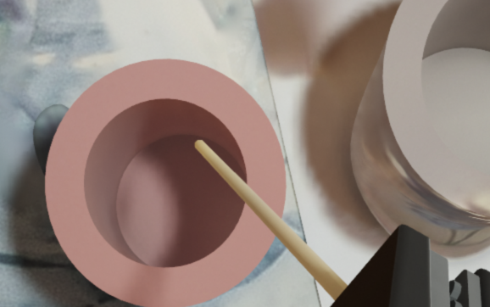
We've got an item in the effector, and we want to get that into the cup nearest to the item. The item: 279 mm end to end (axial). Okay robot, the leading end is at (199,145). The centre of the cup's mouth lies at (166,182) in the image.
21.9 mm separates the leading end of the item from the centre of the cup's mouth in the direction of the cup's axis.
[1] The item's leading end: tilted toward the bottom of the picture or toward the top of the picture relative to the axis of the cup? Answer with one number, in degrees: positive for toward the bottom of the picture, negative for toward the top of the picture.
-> -11

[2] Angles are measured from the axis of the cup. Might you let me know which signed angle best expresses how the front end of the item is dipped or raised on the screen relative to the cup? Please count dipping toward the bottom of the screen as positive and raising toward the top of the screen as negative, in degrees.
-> -11°

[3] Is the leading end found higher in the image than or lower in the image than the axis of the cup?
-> higher

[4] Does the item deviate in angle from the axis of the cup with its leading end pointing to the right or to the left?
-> left

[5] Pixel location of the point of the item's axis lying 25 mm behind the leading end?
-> (209,155)

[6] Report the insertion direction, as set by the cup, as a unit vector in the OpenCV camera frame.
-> [0.00, 0.10, 0.99]

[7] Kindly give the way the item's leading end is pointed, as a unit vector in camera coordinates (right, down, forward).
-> [-0.15, -0.10, 0.98]

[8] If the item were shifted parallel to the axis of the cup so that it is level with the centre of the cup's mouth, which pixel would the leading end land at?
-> (202,150)

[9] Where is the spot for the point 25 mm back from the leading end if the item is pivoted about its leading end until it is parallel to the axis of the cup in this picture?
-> (196,138)
